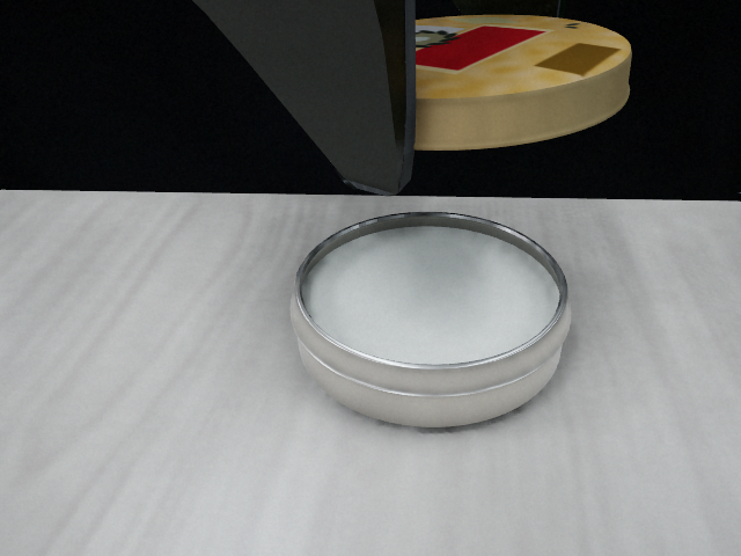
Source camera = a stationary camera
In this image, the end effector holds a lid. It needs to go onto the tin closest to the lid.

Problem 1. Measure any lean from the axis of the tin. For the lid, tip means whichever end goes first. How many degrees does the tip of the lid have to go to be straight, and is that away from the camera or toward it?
2.5°, away from the camera
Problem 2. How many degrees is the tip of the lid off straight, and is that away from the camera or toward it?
2.5°, toward the camera
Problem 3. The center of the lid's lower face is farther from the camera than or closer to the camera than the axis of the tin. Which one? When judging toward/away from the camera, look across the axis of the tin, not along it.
farther
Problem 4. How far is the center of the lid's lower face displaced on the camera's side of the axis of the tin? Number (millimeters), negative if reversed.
-9.1
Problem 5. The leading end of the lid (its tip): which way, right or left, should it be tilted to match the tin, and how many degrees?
Left, 2.9°
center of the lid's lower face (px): (458, 92)
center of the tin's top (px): (428, 276)
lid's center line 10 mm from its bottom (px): (457, 44)
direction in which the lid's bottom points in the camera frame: [0.08, 0.85, 0.53]
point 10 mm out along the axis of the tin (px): (429, 241)
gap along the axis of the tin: 42.9 mm
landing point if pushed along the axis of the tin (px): (451, 256)
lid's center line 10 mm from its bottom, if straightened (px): (460, 45)
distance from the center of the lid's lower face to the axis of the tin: 10.6 mm
